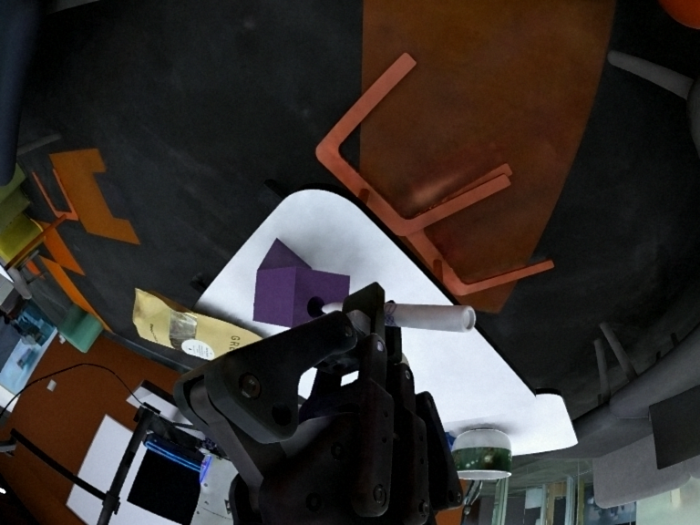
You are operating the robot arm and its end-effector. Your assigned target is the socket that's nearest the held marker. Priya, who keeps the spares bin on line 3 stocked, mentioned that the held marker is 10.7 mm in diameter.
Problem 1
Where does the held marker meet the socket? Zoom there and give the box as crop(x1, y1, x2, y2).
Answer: crop(260, 270, 360, 370)
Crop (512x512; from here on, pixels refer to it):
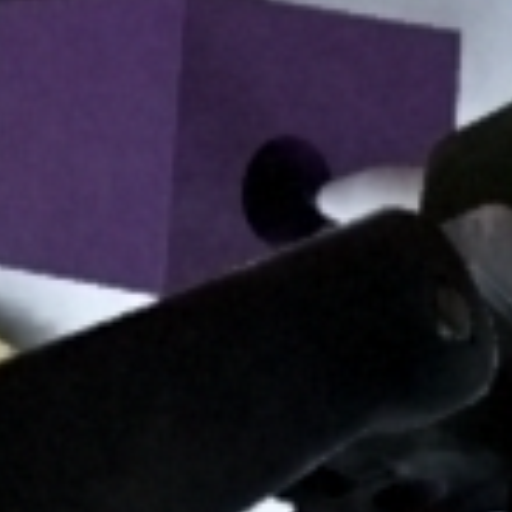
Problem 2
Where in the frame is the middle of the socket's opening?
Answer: (288, 192)
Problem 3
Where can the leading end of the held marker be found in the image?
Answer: (302, 195)
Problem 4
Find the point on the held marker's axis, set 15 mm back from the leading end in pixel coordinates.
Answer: (368, 202)
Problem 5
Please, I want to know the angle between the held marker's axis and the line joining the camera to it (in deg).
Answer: 31
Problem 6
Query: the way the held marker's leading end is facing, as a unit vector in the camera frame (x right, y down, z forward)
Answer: [-0.59, 0.07, 0.80]
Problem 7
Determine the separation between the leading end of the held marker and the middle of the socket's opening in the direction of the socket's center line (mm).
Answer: 3
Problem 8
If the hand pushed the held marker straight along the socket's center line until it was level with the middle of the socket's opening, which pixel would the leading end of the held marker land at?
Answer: (287, 194)
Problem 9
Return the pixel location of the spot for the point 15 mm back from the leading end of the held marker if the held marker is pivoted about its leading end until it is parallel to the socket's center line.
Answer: (381, 201)
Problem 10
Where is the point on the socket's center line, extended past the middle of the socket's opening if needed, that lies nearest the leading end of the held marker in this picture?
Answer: (303, 193)
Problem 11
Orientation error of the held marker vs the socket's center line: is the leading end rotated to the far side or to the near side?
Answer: far side
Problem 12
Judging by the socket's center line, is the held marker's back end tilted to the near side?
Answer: yes
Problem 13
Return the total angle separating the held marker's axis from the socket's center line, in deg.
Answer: 8
